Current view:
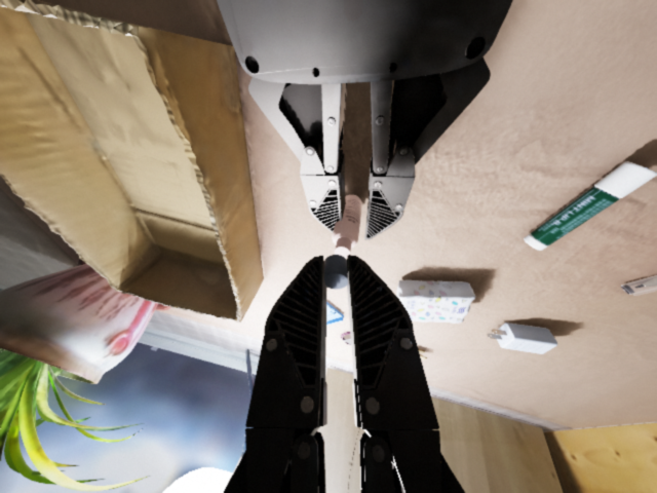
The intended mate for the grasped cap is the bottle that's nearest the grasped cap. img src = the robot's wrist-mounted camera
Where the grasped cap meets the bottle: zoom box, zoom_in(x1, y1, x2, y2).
zoom_in(280, 190, 390, 300)
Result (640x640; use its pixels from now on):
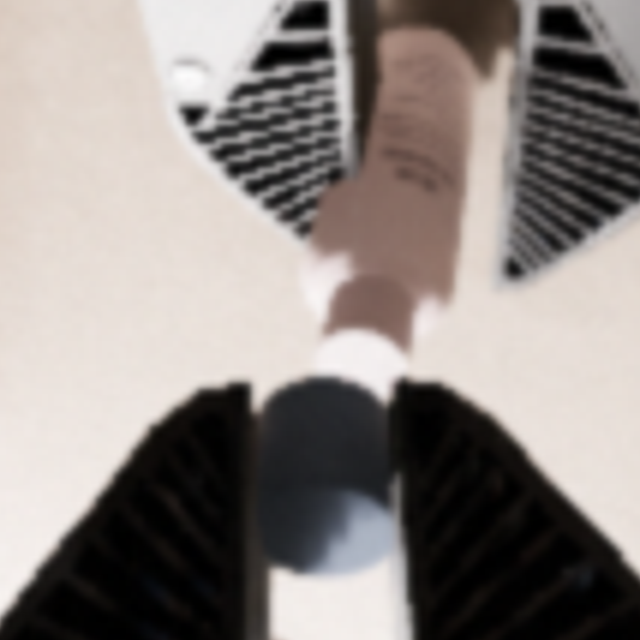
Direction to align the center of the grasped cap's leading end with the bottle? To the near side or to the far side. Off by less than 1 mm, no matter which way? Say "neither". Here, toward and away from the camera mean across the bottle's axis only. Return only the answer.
Far side
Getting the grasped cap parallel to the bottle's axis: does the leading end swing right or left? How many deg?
10° right
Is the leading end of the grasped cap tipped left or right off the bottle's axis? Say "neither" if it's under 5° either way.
Left
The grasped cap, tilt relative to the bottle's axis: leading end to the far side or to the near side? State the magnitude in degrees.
2° to the far side
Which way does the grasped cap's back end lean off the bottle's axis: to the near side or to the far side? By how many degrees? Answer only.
2° to the near side
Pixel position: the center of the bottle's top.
(360, 366)
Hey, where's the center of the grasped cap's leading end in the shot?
(323, 424)
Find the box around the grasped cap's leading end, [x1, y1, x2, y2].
[252, 371, 394, 473]
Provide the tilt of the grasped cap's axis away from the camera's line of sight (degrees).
45
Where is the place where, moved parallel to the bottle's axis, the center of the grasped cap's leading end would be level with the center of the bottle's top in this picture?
(346, 315)
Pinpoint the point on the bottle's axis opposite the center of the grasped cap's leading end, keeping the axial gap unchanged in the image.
(339, 476)
